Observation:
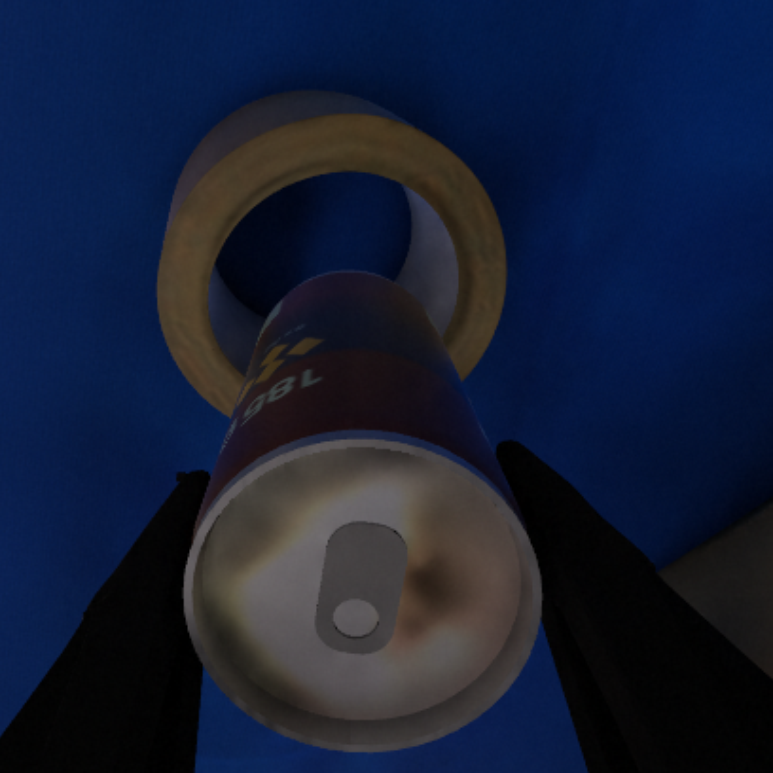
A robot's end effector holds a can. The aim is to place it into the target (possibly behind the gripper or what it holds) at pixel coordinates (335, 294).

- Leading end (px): (348, 355)
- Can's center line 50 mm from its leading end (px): (352, 434)
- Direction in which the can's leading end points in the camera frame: [0.03, -0.21, 0.98]
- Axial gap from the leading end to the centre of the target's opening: 16.4 mm
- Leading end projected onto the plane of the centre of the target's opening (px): (339, 329)

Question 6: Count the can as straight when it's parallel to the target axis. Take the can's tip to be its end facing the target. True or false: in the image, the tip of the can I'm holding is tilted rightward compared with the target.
True

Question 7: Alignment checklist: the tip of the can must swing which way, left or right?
left

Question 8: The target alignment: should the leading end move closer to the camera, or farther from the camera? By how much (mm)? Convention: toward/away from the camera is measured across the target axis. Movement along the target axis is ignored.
Closer, 11.6 mm

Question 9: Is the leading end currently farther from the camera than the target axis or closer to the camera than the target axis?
Farther

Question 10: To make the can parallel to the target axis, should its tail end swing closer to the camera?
No
